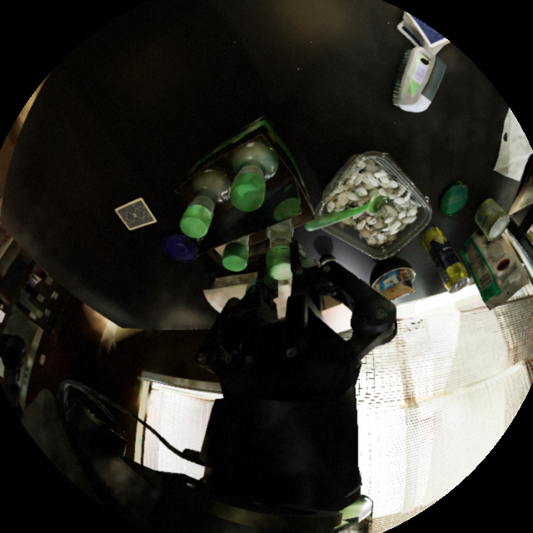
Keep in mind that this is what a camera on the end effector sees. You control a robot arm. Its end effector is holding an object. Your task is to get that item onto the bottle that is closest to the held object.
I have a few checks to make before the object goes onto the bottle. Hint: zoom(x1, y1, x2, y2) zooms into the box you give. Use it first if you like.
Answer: zoom(240, 190, 340, 290)
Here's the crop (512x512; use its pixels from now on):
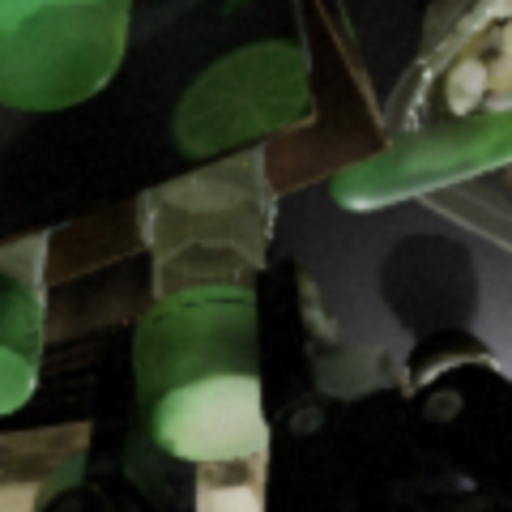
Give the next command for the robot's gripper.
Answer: Swing the object's back end 6° to the left and 2° toward the viewer, pivoting on its leading end. Shift the object 2.5 mm toward the viewer. Then guide it straight on.
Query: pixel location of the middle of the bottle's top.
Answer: (208, 280)
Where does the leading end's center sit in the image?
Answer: (208, 334)
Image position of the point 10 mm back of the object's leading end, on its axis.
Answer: (215, 381)
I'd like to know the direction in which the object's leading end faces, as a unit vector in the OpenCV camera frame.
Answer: [-0.07, -0.80, 0.60]
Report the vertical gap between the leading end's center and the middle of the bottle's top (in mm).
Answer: 10.4
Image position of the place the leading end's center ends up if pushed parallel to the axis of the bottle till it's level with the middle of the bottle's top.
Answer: (207, 290)
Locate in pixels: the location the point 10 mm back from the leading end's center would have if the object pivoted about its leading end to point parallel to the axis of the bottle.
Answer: (209, 380)
